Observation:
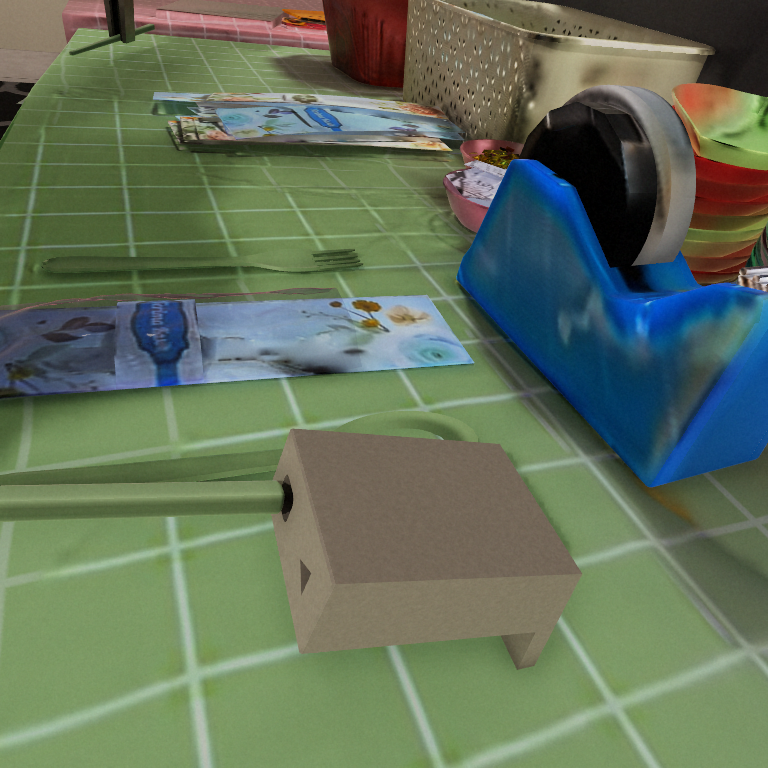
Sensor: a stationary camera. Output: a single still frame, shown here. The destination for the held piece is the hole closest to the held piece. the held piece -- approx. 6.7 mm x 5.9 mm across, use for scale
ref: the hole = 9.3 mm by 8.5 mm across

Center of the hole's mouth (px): [286, 498]
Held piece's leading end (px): [281, 496]
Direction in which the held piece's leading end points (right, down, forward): [0.91, 0.05, 0.41]
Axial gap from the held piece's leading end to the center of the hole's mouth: 1.2 mm
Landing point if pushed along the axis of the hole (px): [286, 496]
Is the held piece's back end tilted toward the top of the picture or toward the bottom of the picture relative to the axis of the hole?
Down
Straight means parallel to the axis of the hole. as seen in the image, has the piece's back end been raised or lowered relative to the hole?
it's been lowered.
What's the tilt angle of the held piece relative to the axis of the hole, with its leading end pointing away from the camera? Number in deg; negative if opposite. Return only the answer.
-2
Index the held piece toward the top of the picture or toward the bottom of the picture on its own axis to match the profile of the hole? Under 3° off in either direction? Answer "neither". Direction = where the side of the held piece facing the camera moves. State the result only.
Down
